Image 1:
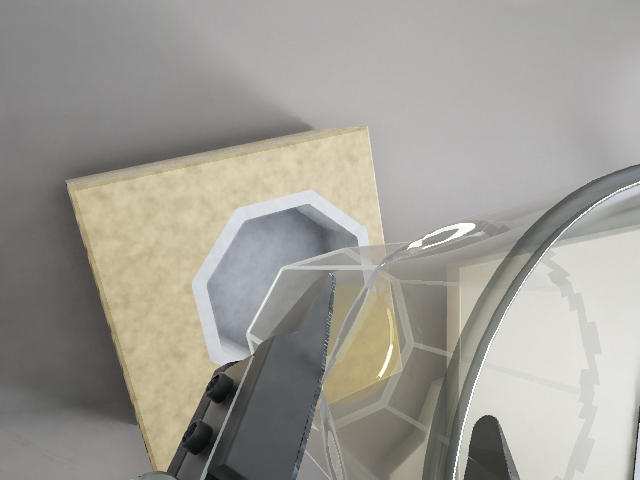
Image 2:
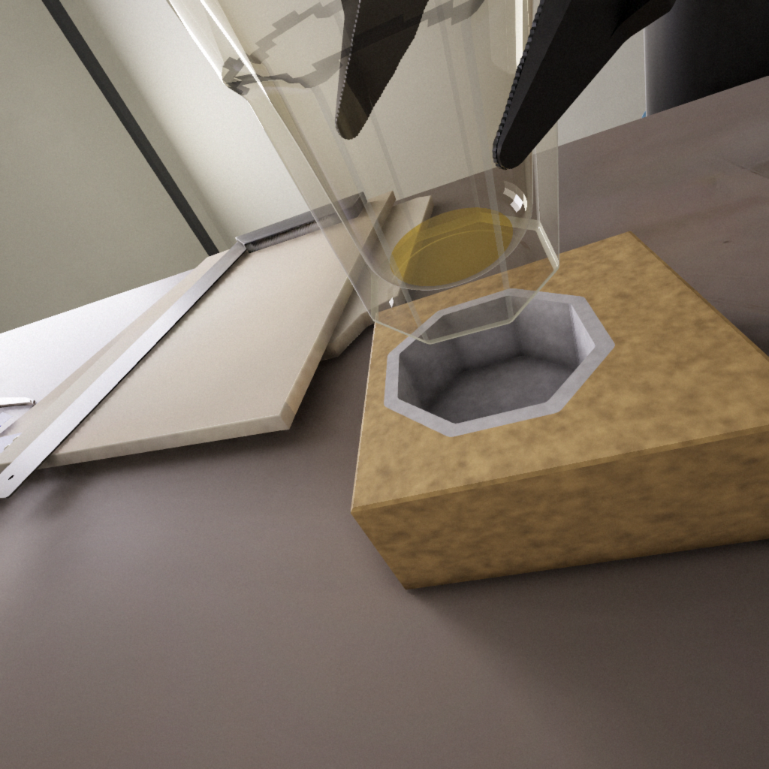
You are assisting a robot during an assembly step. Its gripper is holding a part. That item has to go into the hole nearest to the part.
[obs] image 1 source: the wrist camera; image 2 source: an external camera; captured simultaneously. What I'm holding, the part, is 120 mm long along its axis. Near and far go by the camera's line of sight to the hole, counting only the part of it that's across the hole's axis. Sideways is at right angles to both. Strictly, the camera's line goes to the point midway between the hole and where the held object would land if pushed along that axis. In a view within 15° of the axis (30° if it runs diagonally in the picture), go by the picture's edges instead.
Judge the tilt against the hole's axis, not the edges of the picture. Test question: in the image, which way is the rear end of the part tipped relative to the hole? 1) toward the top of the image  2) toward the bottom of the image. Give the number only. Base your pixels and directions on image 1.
1

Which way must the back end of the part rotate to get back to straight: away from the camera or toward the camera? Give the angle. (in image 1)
Away from the camera, 9°

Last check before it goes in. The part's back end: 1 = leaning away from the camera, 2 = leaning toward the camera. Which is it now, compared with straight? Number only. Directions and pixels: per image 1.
2

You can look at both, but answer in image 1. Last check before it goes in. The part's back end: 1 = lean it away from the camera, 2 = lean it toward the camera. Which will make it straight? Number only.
1

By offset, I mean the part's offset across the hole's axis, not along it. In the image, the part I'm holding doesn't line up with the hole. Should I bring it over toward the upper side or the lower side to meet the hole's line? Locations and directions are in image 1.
upper

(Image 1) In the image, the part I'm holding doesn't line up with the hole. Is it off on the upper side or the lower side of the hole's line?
lower

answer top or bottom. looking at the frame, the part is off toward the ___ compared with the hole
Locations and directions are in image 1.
bottom

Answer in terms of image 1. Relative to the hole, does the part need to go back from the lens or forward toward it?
Forward toward the lens, 11 mm.

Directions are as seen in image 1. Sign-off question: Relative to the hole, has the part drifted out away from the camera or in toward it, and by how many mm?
Out away from the camera, 11 mm

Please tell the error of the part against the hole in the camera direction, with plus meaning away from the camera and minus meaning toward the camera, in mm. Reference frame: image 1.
+11 mm
